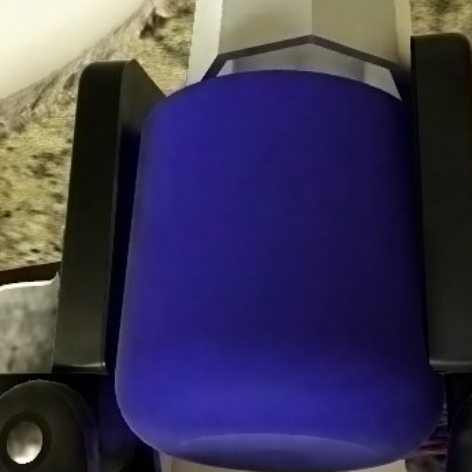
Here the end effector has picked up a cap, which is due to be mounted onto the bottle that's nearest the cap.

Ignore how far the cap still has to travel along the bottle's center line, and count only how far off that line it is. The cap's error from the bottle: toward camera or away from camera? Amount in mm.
Away from camera, 1.5 mm.
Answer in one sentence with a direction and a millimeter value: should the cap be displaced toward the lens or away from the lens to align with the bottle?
It should be displaced 1.5 mm toward the lens.
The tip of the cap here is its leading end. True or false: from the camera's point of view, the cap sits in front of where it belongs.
False
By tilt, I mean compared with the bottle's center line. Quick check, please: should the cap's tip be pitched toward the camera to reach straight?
No
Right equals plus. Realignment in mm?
2.2 mm
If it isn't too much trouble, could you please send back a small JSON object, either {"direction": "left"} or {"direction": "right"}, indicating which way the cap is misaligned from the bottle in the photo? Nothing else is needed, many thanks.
{"direction": "left"}
